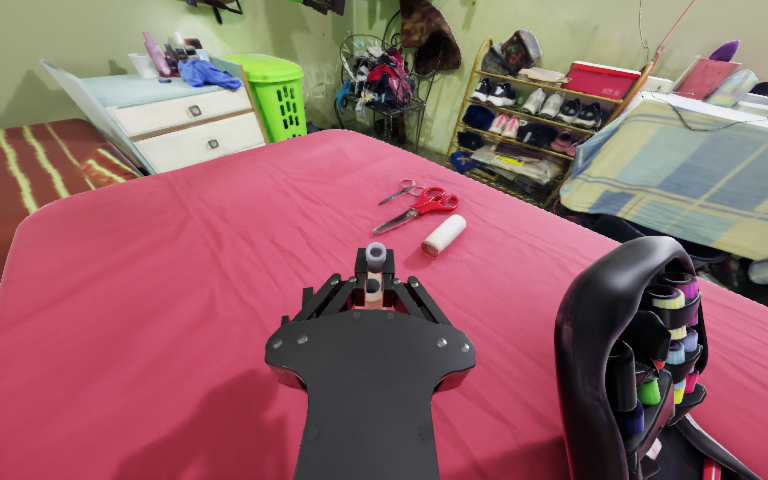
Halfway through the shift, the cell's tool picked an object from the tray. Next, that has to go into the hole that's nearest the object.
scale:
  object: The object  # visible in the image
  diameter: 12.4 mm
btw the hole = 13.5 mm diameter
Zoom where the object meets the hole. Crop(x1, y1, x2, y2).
crop(320, 220, 420, 320)
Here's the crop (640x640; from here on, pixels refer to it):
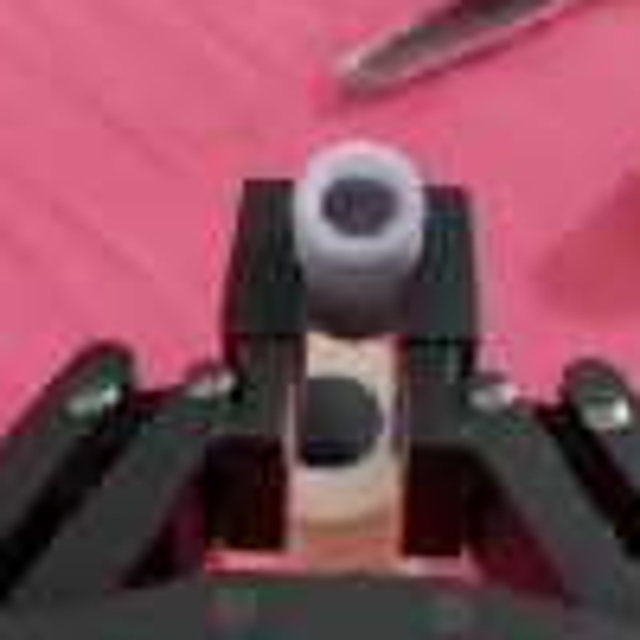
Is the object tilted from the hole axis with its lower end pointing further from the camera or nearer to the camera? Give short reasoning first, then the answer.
Lower end at (354, 290)
20 mm back along its center line: (357, 219)
If it were straight, that would be at (359, 161)
The difference has a component of 50.4 px nearer to the camera
At about 7.59 px/mm, that's 50.4 / 7.59 = 6.6 mm
Its upper end leans asin(6.6 / 20) = 19° that way, so its lower end points further from the camera
Final answer: further
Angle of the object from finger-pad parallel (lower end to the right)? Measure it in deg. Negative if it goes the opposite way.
0
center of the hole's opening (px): (328, 420)
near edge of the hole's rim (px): (326, 469)
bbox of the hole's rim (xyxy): [272, 374, 383, 469]
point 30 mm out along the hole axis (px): (331, 257)
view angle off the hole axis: 34 degrees
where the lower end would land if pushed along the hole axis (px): (349, 419)
